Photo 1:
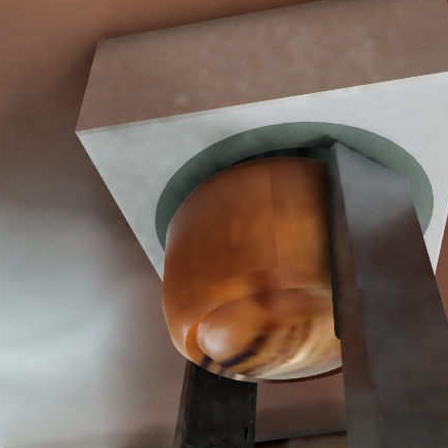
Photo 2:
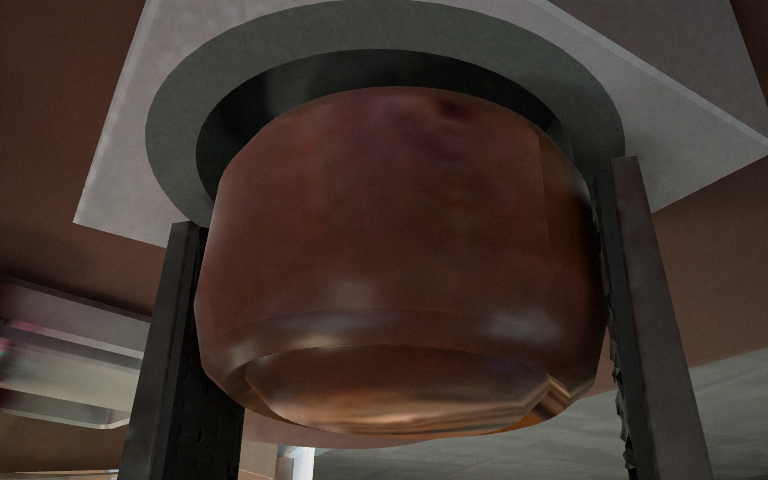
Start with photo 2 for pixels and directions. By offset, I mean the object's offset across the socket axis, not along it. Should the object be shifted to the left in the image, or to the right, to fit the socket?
It should be shifted to the left.
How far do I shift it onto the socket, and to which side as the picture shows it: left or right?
3.6 mm to the left
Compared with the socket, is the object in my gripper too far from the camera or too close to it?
It's too far from the camera.
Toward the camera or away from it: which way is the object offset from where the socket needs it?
Away
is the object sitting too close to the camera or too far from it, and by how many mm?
too far from the camera, 3.7 mm
